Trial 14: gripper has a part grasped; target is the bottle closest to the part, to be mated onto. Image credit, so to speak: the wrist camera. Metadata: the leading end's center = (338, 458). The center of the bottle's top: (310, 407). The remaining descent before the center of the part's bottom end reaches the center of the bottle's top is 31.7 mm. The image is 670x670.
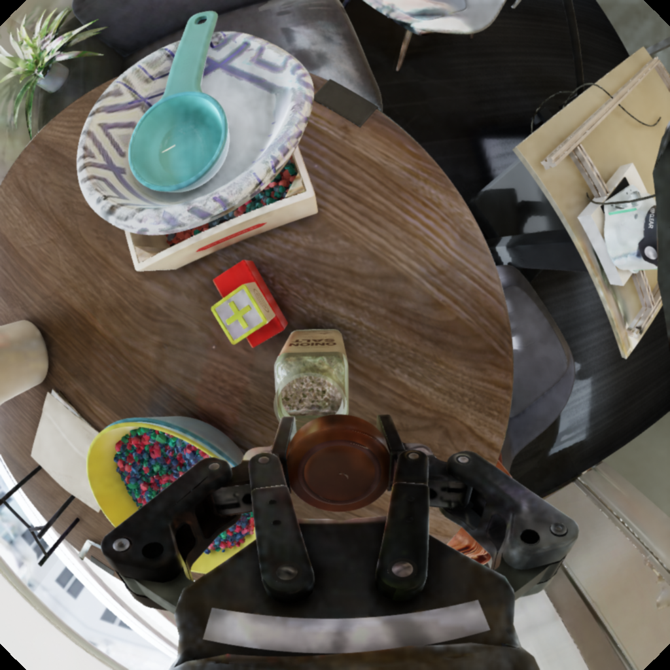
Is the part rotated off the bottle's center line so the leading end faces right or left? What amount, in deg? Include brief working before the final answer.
Leading end at (338, 458)
10 mm back along its center line: (339, 471)
If it were straight, that would be at (339, 472)
The difference has a component of 0.2 px left
At about 2.41 px/mm, that's 0.2 / 2.41 = 0.1 mm
Its back end leans asin(0.1 / 10) = 1° that way, so its leading end points right
=> 1° right

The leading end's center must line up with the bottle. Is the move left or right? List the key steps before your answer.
Leading end at (338, 458), bottle at (310, 407)
Gap along the axis ≈ 31.7 mm
Pushed straight on, it lands at (336, 425)
Its miss has a component of 27.0 px right
Scale that way ≈ 1.9 px/mm
Offset = 27.0 / 1.9 = 14.2 mm
=> left

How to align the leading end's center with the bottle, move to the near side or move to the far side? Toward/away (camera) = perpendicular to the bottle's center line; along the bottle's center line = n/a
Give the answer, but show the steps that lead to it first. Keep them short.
Leading end at (338, 458), bottle at (310, 407)
Gap along the axis ≈ 31.7 mm
Pushed straight on, it lands at (336, 425)
Its miss has a component of 17.4 px to the far side
Scale that way ≈ 1.68 px/mm
Offset = 17.4 / 1.68 = 10.4 mm
=> near side
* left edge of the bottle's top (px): (273, 405)
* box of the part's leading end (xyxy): [288, 414, 389, 496]
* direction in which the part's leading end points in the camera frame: [-0.02, -0.20, 0.98]
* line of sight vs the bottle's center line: 25°
